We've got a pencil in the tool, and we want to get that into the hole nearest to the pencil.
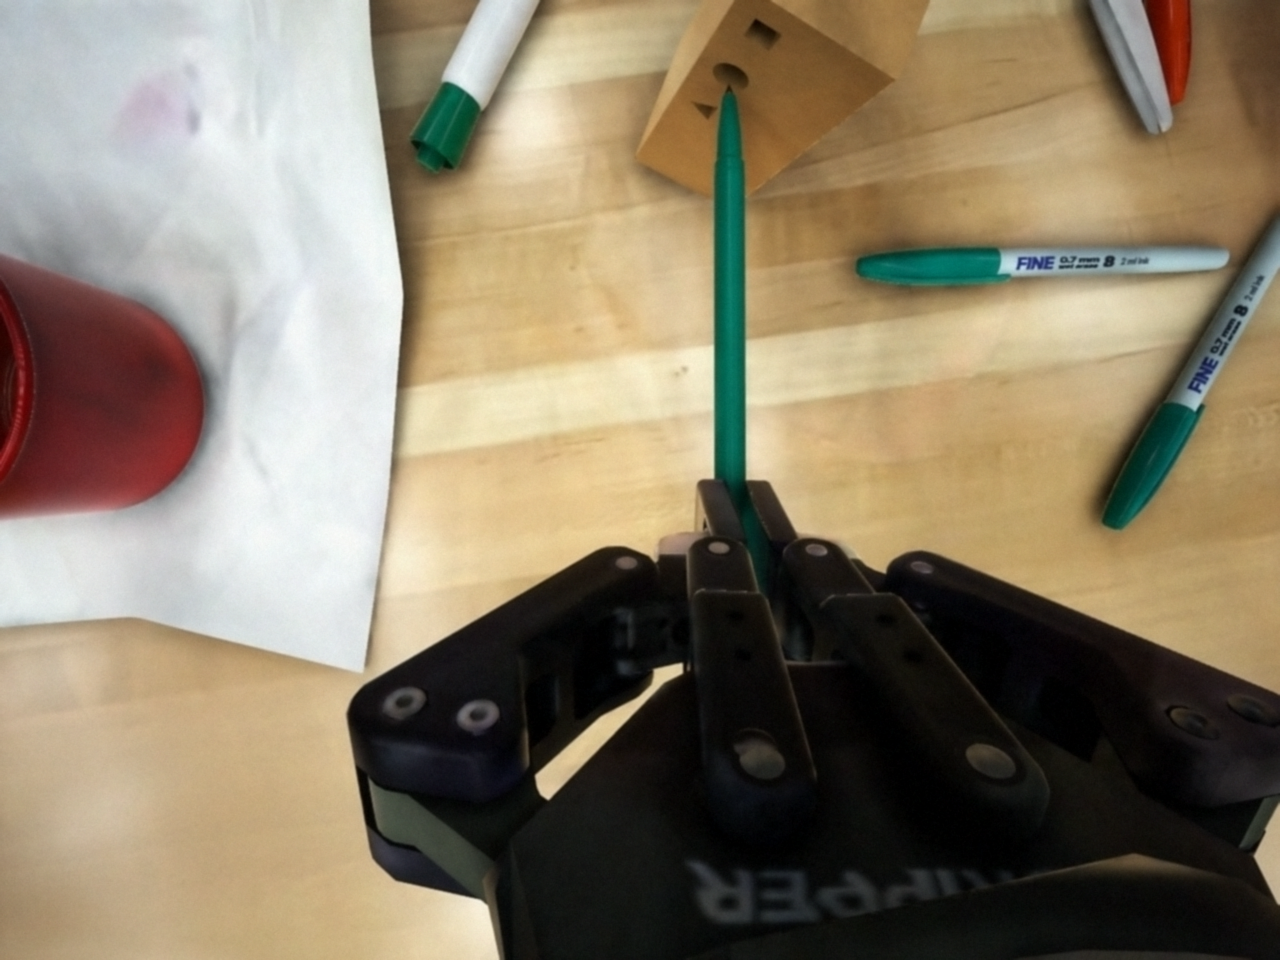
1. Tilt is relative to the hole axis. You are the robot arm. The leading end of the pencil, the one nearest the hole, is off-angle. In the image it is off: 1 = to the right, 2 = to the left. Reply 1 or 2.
2
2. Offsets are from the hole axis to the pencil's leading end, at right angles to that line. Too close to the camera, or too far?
Too far.
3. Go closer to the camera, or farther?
Closer.
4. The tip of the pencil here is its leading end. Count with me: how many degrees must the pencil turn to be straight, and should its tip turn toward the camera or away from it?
5 degrees, toward the camera.
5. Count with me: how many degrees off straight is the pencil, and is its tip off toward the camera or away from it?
5 degrees, away from the camera.
